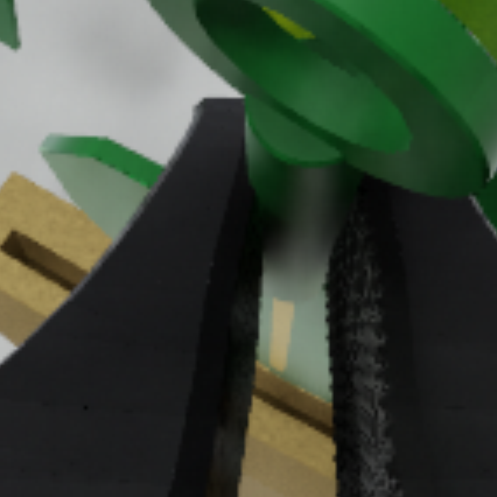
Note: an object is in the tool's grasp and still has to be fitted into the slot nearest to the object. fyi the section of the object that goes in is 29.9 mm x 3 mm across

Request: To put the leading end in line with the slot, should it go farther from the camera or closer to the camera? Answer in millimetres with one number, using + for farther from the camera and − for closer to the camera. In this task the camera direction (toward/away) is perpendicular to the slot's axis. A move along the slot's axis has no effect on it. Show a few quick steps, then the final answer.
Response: Leading end at (281, 369), slot at (279, 394)
Gap along the axis ≈ 8.3 mm
Pushed straight in, it lands at (280, 382)
Its miss has a component of 12.2 px farther from the camera
Scale that way ≈ 4.84 px/mm
Offset = 12.2 / 4.84 = 2.5 mm
Answer: -2.5
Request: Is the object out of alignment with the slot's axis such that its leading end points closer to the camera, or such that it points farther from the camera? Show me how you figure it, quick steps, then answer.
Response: If it were straight, the object would be seen about 18° from end-on
It's seen about 6° from end-on
Its rear end leans 18 - 6 = 12° closer to the camera, so its leading end points farther from the camera
Answer: Farther
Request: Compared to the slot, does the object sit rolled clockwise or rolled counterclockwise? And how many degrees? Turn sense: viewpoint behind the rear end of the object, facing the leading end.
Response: Clockwise, 4 deg
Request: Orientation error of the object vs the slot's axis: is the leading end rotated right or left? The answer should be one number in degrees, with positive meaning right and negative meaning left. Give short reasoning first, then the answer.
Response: Leading end at (281, 369)
50 mm back along its center line: (285, 335)
If it were straight, that would be at (283, 269)
The difference has a component of 2.9 px right
At about 6.52 px/mm, that's 2.9 / 6.52 = 0.4 mm
Its rear end leans asin(0.4 / 50) = 0° that way
Answer: 0
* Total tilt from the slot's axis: 12 deg
